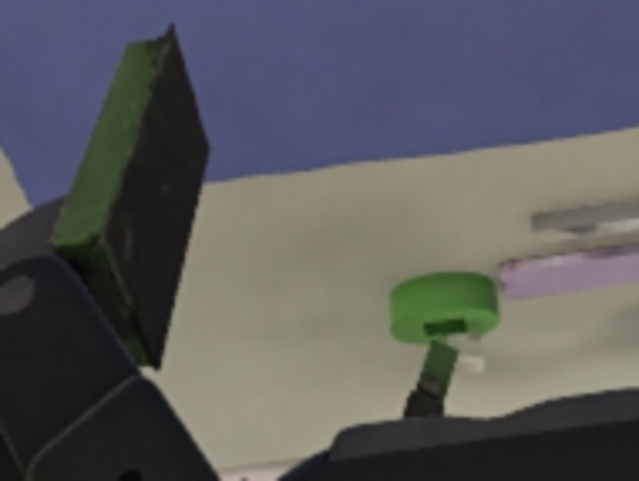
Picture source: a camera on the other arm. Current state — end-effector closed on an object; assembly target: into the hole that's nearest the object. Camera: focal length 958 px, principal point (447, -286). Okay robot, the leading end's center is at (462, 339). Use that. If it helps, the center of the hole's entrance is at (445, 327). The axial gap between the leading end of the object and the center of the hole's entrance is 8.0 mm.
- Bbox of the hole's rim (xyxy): [422, 317, 467, 336]
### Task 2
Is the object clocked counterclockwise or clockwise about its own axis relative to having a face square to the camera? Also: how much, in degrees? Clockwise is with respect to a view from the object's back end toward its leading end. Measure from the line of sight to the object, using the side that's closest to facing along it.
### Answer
Unclear from this view: somewhere between 32 deg clockwise and 9 deg counterclockwise. A closer look or another angle would help.
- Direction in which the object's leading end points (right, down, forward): [-0.11, -0.66, 0.74]
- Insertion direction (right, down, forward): [-0.09, -0.66, 0.75]
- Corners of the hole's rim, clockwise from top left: (422, 322), (464, 317), (467, 331), (426, 336)
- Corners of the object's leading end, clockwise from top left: (445, 335), (480, 331), (479, 342), (445, 347)
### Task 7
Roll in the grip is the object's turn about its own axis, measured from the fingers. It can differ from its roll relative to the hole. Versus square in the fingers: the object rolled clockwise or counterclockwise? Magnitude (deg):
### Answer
Unclear from this view: probably between 21 deg clockwise and 21 deg counterclockwise. A closer look or another angle would help.
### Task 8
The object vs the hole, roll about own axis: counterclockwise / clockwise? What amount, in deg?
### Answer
Hard to tell from this view: probably between 20 deg clockwise and 21 deg counterclockwise. I'd look again from closer, or from another side.
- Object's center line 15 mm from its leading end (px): (465, 361)
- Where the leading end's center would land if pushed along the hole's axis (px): (461, 328)
